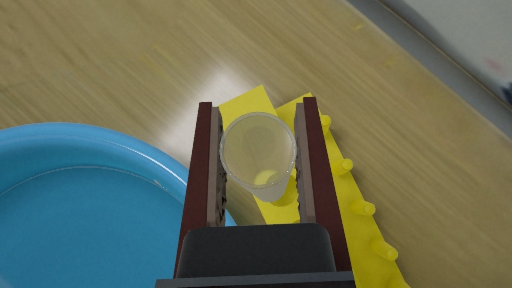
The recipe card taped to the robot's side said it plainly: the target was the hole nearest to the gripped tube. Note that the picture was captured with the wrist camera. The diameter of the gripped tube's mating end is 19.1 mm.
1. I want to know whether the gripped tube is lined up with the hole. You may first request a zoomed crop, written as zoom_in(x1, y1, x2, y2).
zoom_in(220, 130, 320, 230)
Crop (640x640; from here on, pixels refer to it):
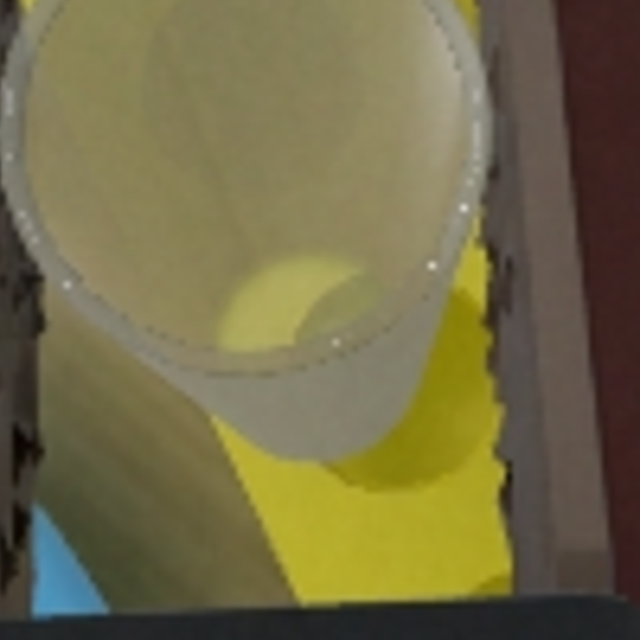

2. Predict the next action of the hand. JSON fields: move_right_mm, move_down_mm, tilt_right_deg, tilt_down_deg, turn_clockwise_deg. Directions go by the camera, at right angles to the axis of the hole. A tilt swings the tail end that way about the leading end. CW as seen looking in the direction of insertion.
{"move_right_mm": 7.4, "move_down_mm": 2.0, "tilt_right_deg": -1, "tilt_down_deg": 2, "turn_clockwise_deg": 0}

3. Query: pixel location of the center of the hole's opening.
[396, 380]

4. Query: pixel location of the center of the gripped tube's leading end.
[314, 358]

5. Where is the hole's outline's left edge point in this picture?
[282, 380]

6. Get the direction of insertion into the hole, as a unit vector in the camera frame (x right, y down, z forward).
[0.05, 0.07, 1.00]

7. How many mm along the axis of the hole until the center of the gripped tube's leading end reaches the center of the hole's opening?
Hard to tell when looking along the axis: probably 6 to 43 mm. A look from the side would settle it.

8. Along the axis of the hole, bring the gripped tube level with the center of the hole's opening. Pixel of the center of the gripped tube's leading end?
[318, 359]

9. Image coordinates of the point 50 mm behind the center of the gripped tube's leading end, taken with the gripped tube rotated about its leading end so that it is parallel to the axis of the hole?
[297, 357]

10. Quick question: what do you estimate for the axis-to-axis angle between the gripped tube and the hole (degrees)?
3°
